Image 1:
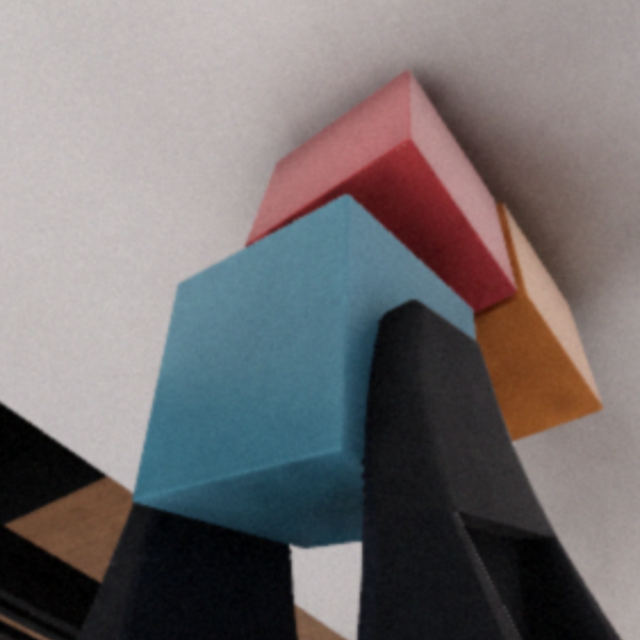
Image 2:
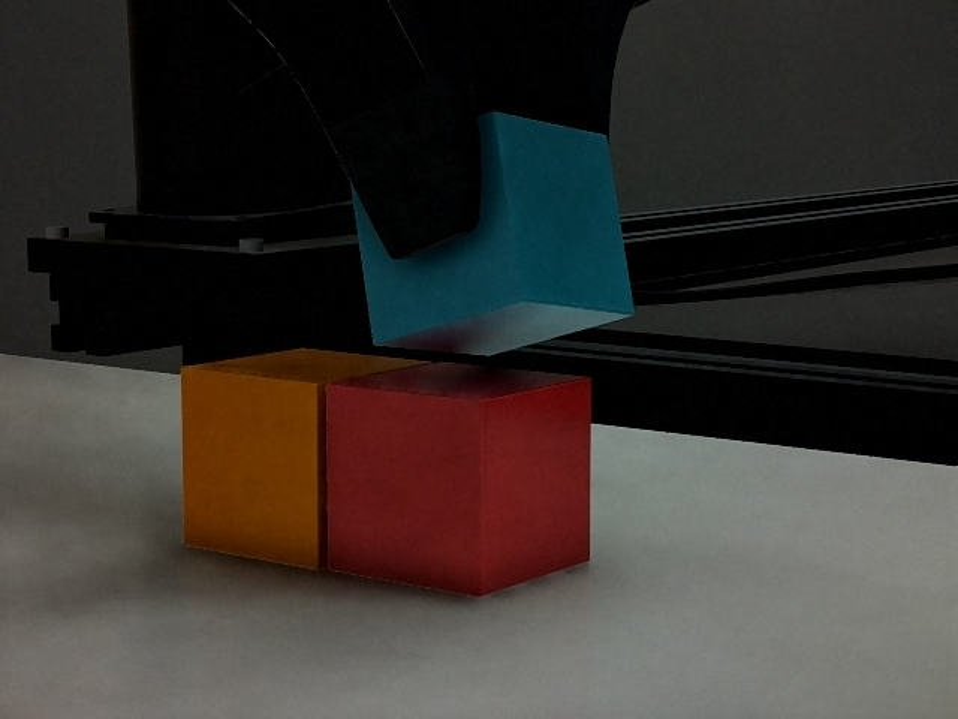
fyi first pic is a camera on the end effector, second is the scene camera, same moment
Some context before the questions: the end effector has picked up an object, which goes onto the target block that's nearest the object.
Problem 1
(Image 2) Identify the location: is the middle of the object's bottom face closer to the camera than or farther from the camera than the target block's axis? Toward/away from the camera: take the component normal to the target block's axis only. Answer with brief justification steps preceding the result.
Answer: Image 2: leading end at (505, 330), target block at (460, 379)
Image 1: leading end at (328, 295), target block at (380, 270)
Let g be the gap along the axis, d the offset away from image 2's camera, and s the offset to the right in image 2
s ≈ 9.5 mm
In image 2 it looks 10.3 mm out along the axis: 0.99 g + 0.15 d = 10.3
In image 1 it looks 5.0 mm out along the axis: 0.57 g + 0.79 d - 0.23 s = 5.0
Solving: g = 10.1 mm, d = 1.8 mm
=> farther

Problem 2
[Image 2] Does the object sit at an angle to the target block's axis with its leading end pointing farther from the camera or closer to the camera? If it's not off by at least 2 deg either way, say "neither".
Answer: closer

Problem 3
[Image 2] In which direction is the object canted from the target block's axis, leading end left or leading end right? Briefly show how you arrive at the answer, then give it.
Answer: Leading end at (505, 330)
30 mm back along its center line: (484, 192)
If it were straight, that would be at (504, 187)
The difference has a component of 19.9 px left
At about 4.77 px/mm, that's 19.9 / 4.77 = 4.2 mm
Its back end leans asin(4.2 / 30) = 8° that way, so its leading end points right
=> right

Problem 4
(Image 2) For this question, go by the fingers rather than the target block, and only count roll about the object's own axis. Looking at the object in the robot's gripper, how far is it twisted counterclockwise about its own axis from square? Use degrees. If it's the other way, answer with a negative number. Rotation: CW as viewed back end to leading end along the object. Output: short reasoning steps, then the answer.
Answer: Across its leading end, its midline runs from (431, 351) to (582, 308)
Square in the fingers, that would run from (431, 351) to (582, 308)
So it's rolled about 0°
=> 0

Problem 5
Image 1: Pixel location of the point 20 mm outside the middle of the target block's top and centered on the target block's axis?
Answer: (377, 336)

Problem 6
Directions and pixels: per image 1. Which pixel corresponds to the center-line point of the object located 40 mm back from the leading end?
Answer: (317, 514)

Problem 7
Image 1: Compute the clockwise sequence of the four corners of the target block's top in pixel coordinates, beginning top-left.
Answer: (240, 247), (410, 135), (519, 293), (358, 370)

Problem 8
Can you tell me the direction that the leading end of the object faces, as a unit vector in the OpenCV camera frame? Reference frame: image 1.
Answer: [0.04, -0.85, 0.53]

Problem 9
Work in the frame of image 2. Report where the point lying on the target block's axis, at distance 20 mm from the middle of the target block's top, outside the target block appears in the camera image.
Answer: (459, 284)

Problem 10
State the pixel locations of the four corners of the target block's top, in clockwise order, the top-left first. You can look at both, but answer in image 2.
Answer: (323, 382), (442, 360), (594, 376), (479, 400)

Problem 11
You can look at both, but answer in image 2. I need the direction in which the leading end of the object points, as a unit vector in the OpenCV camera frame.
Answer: [0.14, 0.97, -0.17]

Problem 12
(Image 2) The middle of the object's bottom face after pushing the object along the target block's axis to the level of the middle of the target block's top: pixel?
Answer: (505, 378)

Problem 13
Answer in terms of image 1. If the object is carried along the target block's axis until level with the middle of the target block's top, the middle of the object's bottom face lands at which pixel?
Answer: (333, 264)

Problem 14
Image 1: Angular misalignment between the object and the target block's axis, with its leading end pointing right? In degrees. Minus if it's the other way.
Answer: -4
